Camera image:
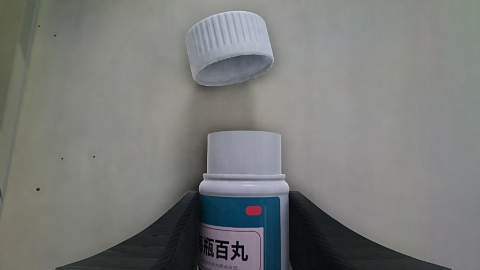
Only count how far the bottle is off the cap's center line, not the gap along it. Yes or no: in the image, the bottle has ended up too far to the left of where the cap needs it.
Yes
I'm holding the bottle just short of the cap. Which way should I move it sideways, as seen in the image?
Right.
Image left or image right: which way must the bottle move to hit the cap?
Image right
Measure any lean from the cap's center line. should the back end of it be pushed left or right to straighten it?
right
